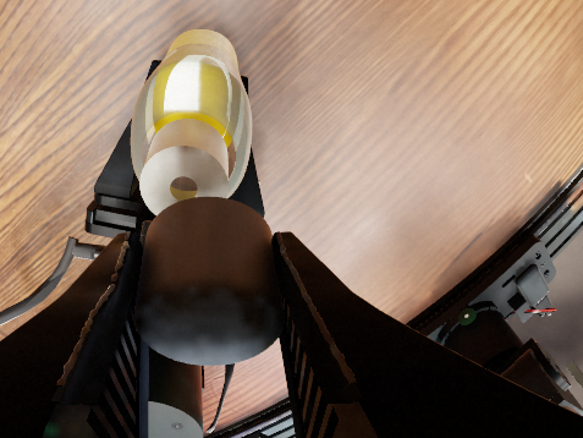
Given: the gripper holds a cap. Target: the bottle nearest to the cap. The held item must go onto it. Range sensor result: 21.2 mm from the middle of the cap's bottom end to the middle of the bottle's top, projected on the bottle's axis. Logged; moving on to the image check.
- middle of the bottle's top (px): (183, 188)
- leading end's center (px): (209, 247)
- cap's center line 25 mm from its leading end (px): (209, 326)
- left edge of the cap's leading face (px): (145, 242)
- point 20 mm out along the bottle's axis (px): (178, 224)
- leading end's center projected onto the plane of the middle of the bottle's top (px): (210, 206)
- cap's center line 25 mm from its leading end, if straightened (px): (208, 315)
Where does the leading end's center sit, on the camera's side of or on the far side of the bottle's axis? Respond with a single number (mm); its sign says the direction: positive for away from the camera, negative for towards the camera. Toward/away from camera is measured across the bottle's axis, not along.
5.2
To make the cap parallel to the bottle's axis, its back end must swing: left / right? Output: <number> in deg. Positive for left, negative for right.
1
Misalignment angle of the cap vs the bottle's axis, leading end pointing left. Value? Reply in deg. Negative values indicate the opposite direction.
1
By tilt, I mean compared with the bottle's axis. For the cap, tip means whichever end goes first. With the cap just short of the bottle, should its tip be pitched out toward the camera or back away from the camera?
Back away from the camera
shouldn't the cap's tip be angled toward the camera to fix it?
no
